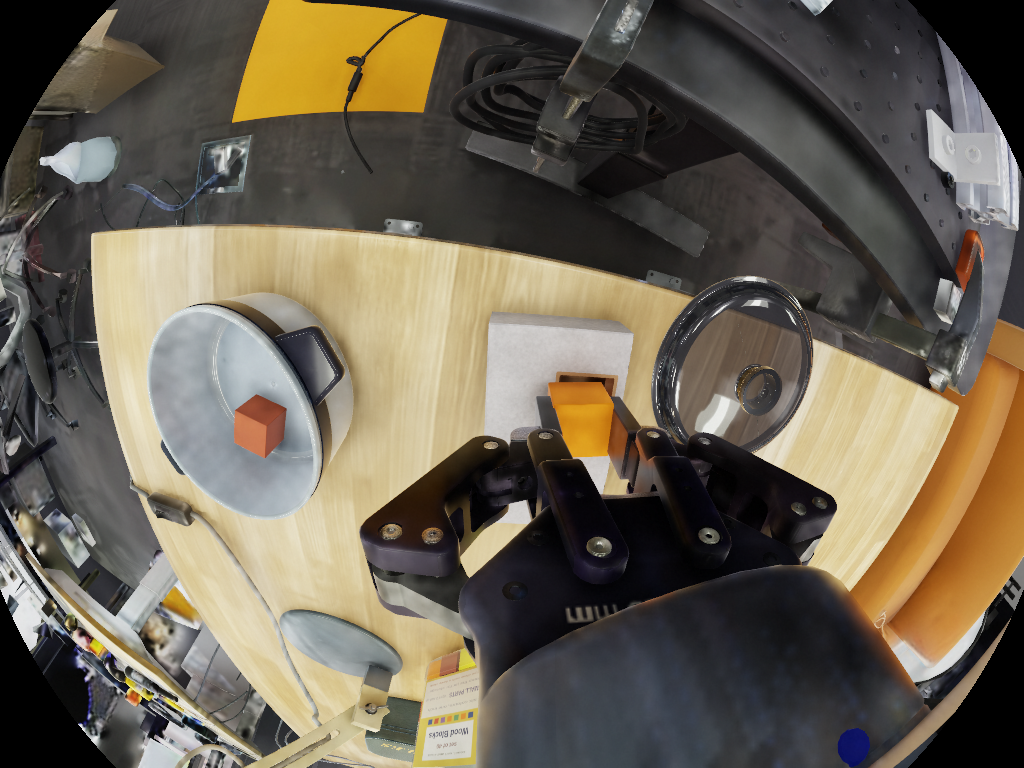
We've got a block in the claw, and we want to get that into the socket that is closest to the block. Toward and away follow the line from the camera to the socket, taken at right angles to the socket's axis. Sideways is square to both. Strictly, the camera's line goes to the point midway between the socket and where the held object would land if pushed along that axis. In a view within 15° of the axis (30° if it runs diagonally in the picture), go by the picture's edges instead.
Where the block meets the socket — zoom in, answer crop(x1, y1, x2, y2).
crop(510, 350, 640, 480)
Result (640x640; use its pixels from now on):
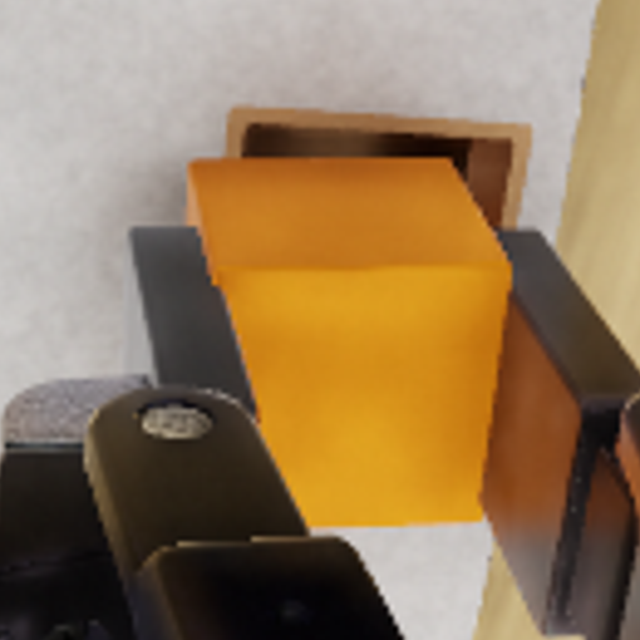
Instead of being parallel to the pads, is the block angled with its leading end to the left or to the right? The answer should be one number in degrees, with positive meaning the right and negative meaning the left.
1
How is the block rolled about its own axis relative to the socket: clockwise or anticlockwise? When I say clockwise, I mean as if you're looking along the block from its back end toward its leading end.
Anticlockwise
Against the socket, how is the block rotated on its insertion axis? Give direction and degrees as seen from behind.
Anticlockwise 4°
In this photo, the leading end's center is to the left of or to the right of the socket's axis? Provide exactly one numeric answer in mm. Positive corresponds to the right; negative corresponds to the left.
-5
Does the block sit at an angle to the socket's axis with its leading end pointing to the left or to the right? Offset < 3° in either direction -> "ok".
ok
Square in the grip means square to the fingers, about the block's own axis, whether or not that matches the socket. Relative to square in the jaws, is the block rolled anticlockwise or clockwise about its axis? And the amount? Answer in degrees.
2° anticlockwise
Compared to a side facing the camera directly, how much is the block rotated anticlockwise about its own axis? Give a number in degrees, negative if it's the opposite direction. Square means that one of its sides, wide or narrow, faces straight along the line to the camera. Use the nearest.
-21
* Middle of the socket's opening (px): (363, 260)
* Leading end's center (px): (313, 279)
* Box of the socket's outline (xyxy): [214, 122, 515, 386]
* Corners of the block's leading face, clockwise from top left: (187, 156), (450, 154), (428, 392), (179, 397)
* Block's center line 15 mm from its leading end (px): (336, 347)
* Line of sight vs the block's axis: 27°
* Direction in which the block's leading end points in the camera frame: [0.00, -0.37, 0.93]
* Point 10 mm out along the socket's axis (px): (381, 303)
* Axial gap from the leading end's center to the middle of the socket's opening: 1 mm
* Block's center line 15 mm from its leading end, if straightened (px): (336, 348)
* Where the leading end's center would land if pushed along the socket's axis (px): (311, 273)
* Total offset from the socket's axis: 5 mm
